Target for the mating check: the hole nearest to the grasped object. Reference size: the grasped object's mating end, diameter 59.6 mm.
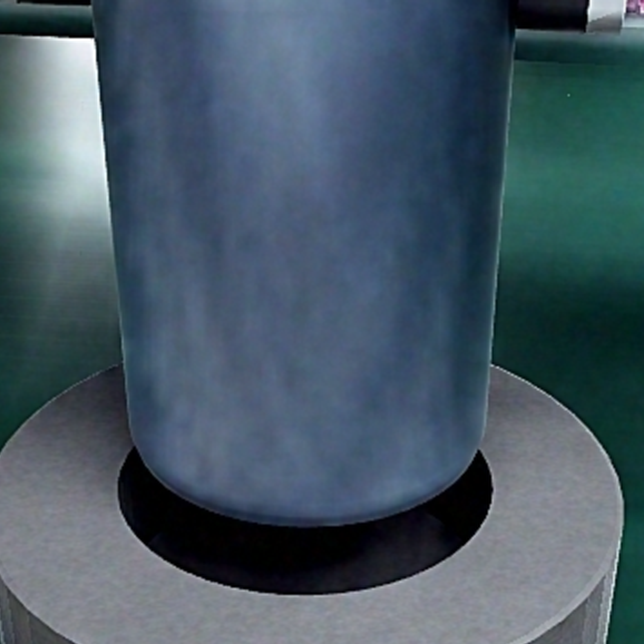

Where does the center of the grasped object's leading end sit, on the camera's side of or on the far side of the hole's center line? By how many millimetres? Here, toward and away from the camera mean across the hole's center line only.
far side, 7.6 mm
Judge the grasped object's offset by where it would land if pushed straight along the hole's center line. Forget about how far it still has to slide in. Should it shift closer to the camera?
Yes
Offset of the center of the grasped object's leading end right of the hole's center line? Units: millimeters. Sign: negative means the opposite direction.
0.5
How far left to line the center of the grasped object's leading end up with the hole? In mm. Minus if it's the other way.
0.5
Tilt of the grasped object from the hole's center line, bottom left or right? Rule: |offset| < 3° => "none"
none
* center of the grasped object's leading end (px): (308, 432)
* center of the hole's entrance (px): (306, 478)
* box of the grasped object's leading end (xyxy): [136, 348, 478, 534]
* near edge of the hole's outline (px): (306, 595)
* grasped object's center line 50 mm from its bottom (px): (307, 151)
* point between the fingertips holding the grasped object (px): (304, 22)
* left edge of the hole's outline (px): (118, 479)
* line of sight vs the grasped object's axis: 57°
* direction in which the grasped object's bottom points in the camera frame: [-0.03, 0.81, 0.59]
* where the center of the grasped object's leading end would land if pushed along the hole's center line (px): (308, 454)
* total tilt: 0°
